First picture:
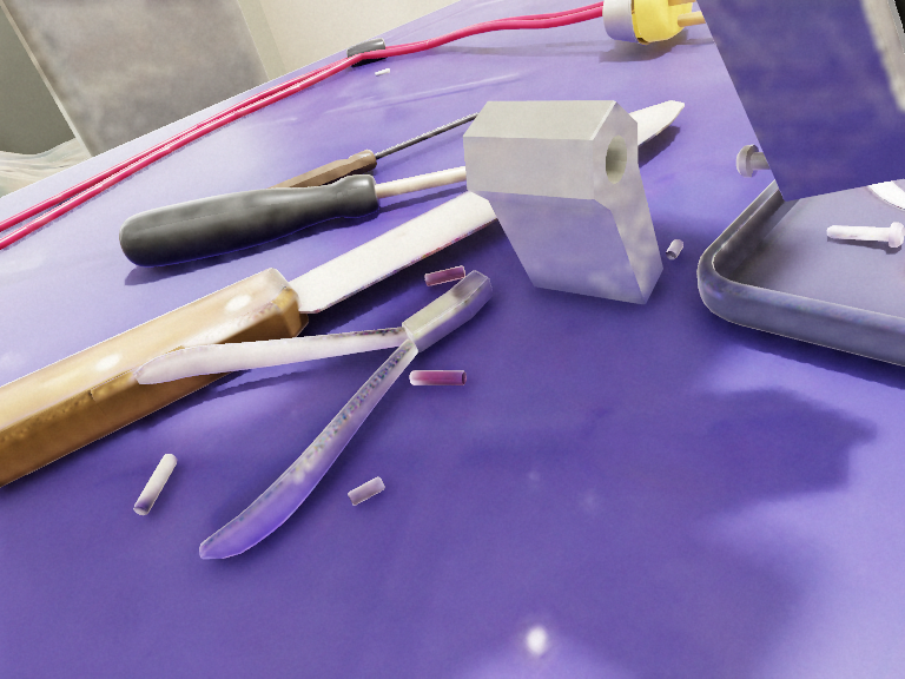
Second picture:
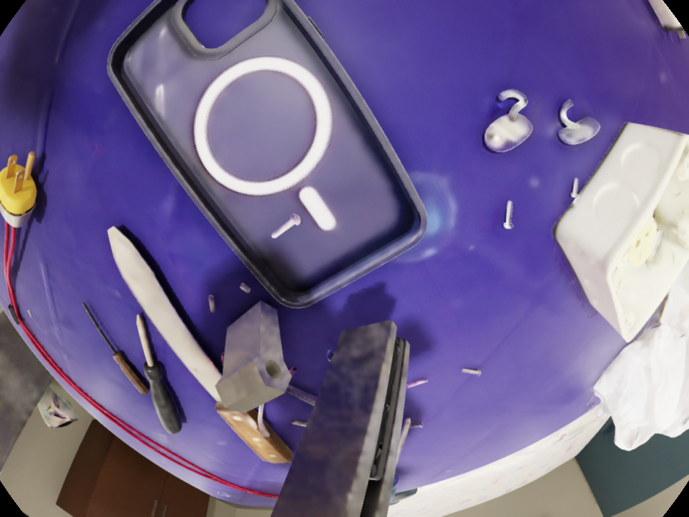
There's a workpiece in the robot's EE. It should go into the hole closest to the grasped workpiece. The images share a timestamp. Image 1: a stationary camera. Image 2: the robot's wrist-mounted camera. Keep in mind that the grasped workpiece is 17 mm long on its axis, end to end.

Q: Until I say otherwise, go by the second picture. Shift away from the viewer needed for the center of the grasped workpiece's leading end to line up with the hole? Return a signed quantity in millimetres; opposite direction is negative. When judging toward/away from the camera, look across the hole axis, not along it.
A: -0.6
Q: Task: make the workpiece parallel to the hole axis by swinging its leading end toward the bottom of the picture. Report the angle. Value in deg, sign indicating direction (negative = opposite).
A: 10
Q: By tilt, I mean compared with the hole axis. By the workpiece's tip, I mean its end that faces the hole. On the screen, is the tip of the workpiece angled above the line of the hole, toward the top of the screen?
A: Yes
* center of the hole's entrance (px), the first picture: [616, 159]
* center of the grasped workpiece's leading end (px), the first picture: [741, 161]
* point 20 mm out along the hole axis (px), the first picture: [720, 164]
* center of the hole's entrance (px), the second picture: [273, 369]
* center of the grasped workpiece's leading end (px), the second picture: [329, 357]
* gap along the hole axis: 25.8 mm
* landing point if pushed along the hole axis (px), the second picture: [283, 383]
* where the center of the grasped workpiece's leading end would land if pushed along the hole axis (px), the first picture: [599, 155]
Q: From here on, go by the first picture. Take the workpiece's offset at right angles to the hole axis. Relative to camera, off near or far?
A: Near
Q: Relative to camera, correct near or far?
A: Far
